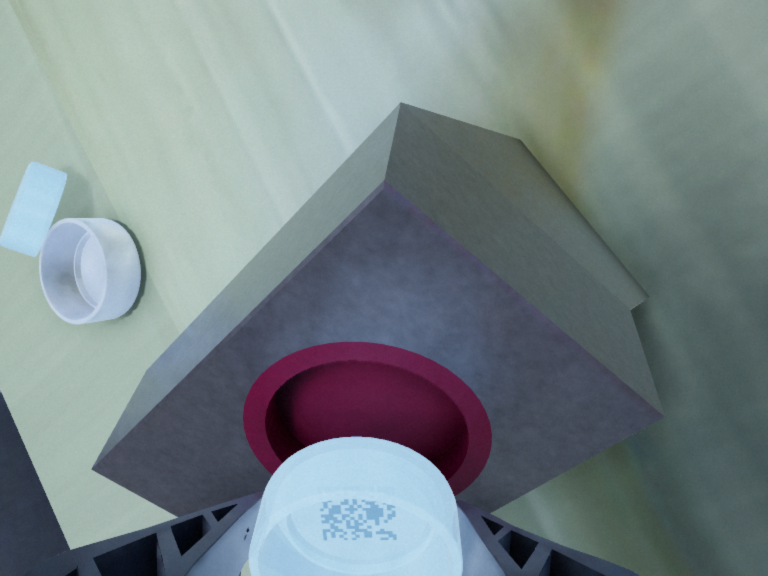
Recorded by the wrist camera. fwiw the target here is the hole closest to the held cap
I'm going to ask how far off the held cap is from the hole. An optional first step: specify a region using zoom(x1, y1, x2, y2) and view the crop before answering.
zoom(170, 236, 510, 576)
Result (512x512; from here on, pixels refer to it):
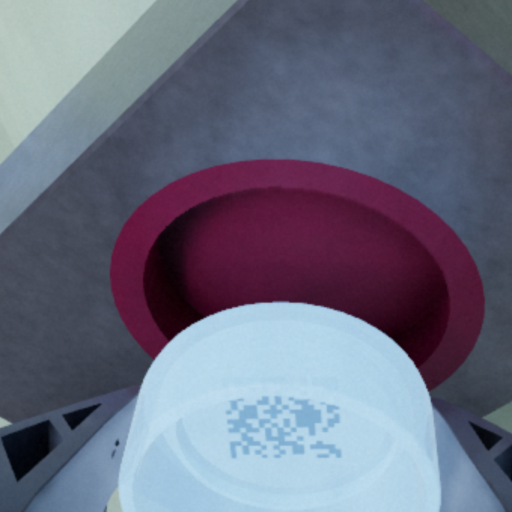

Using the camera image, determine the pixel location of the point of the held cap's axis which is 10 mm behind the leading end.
(280, 481)

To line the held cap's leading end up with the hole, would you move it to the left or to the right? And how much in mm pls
left, 1 mm

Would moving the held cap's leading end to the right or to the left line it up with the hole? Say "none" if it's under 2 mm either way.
none

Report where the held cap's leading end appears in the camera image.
(285, 407)

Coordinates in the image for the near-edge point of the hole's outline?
(311, 189)

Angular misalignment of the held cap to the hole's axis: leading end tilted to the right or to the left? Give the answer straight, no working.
left

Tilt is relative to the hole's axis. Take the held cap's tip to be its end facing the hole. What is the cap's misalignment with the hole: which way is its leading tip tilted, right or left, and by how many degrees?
Left, 3.3 degrees

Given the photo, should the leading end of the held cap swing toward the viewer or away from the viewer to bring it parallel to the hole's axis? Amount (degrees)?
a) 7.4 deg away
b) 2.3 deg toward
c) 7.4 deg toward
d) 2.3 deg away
c

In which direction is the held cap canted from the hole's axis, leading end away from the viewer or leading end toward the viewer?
away

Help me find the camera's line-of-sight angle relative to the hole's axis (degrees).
48.8 deg

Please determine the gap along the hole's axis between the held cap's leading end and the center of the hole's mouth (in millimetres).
11 mm

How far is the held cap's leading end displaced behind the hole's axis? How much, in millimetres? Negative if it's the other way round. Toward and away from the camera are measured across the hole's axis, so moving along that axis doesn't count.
5

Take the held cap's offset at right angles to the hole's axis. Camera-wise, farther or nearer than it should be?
Farther

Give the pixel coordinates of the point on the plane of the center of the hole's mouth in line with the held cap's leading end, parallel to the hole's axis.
(297, 330)

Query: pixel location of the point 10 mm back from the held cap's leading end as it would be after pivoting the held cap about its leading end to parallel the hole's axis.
(273, 488)

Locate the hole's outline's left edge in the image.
(142, 279)

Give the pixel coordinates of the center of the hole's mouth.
(294, 302)

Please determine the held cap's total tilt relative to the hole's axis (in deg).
8.1 deg
